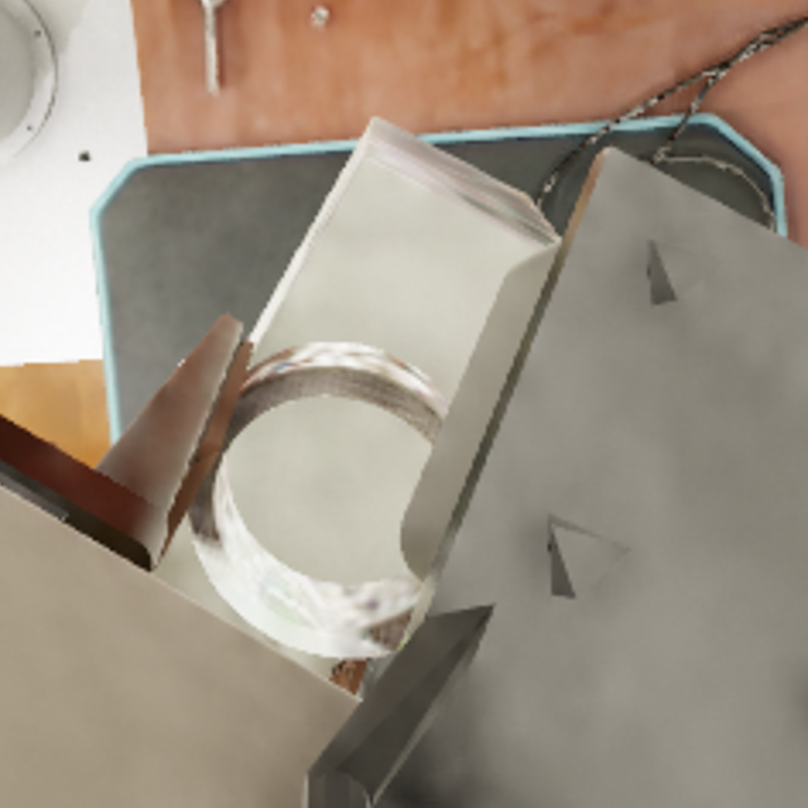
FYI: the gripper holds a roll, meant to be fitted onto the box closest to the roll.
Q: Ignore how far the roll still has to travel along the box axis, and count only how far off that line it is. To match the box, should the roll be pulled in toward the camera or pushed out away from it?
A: Pushed out
